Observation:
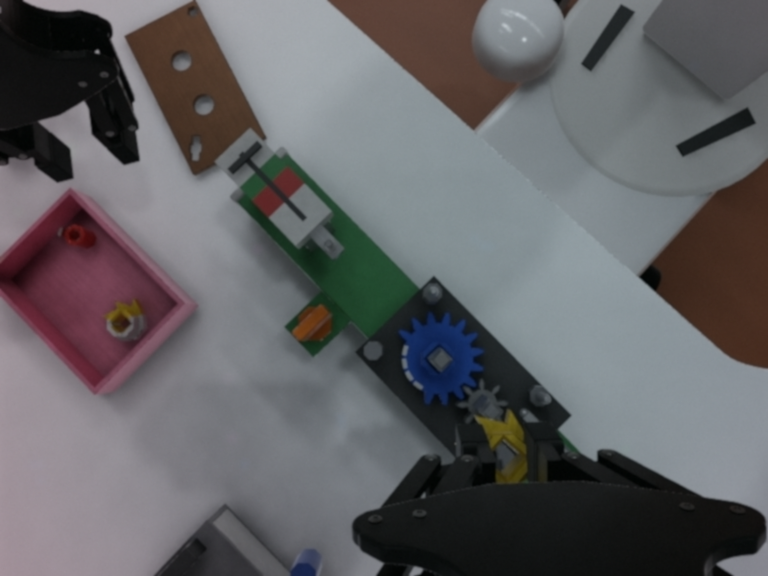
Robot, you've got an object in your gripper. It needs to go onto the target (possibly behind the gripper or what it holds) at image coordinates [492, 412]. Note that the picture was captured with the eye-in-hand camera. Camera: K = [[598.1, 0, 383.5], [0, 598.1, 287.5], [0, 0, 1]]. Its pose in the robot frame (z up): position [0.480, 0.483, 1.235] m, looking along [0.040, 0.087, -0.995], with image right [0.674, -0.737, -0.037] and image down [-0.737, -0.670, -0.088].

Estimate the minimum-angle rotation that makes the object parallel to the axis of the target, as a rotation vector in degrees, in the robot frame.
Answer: [2, -3, 0]
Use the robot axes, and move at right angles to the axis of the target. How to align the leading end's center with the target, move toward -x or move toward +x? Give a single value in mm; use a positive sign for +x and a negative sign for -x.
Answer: 9.7
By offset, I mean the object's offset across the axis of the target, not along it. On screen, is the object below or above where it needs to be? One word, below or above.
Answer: below
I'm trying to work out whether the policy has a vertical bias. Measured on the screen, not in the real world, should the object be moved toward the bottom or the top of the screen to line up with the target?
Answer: Top
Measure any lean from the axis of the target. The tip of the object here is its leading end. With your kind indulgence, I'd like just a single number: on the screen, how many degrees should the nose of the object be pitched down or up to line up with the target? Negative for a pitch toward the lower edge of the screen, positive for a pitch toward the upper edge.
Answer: +4°
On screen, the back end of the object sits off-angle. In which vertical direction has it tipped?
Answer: Up
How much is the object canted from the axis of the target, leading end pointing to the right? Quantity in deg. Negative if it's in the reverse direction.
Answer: 0
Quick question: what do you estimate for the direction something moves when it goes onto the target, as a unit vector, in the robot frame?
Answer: [0.00, 0.00, -1.00]
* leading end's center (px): (498, 453)
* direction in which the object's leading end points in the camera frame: [0.04, 0.15, 0.99]
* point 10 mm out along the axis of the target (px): (495, 415)
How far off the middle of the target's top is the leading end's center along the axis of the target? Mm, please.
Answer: Can't tell exactly from nearly end-on: about 54 to 84 mm. A look from the side would settle it.
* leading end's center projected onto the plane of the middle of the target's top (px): (477, 427)
